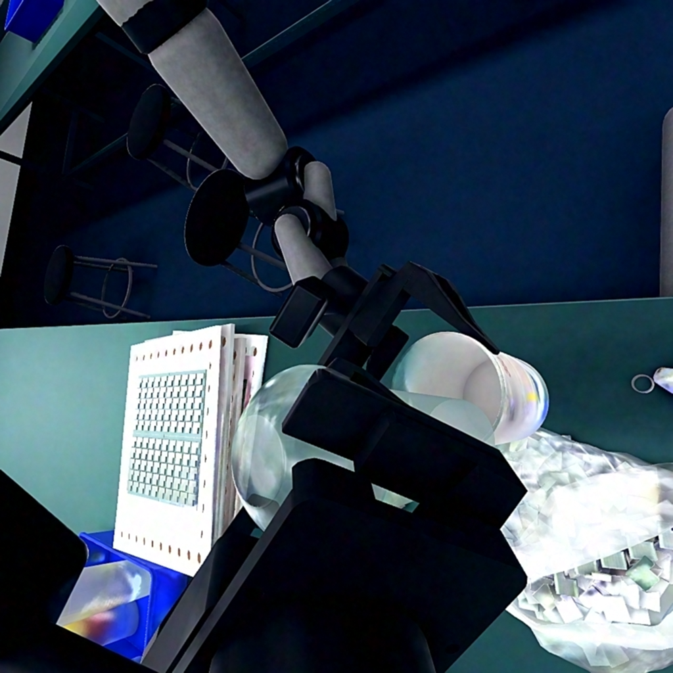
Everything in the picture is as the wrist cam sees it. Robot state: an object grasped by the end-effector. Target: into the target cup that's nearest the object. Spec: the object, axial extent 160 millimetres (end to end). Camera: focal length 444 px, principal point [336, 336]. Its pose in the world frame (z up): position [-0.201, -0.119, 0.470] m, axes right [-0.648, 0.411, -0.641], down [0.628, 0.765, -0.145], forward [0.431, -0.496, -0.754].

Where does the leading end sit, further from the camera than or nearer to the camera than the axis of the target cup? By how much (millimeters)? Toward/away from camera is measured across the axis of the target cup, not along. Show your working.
Leading end at [457, 438], target cup at [442, 392]
Gap along the axis ≈ 9.1 mm
Pushed straight in, it lands at [463, 438]
Its miss has a component of 20.3 px nearer to the camera
Scale that way ≈ 1.34 px/mm
Offset = 20.3 / 1.34 = 15.1 mm
Answer: nearer, 15.1 mm
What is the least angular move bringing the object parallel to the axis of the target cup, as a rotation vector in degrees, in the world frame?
[-2, -6, 0]
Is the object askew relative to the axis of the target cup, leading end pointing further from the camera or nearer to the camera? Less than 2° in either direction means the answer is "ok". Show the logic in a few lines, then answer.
Leading end at [457, 438]
50 mm back along its center line: [412, 443]
If it were straight, that would be at [420, 440]
The difference has a component of 7.6 px further from the camera
At about 1.52 px/mm, that's 7.6 / 1.52 = 5.0 mm
Its tail end leans asin(5.0 / 50) = 6° that way, so its leading end points nearer to the camera
Answer: nearer
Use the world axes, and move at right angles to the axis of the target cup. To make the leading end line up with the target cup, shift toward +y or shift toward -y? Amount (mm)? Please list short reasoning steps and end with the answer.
Move toward the bottom of the picture ≈ -30.9 mm, along [0.56, 0.83, 0.00]
Move further from the camera ≈ 15.1 mm, along [0.83, -0.56, 0.00]
y: -30.9 × 0.83 + 15.1 × -0.56 = -34.1 mm
Answer: -y, 34.1 mm
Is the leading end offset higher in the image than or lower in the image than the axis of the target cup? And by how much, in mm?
lower, 30.9 mm
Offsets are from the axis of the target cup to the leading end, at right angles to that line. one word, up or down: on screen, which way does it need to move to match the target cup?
up
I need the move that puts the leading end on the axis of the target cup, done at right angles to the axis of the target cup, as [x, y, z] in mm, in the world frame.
[-4.9, -34.1, 0.0]
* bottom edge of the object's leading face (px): [459, 479]
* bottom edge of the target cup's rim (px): [443, 452]
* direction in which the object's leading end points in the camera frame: [0.71, 0.10, 0.69]
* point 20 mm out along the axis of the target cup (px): [428, 390]
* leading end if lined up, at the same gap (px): [436, 391]
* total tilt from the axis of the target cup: 6°
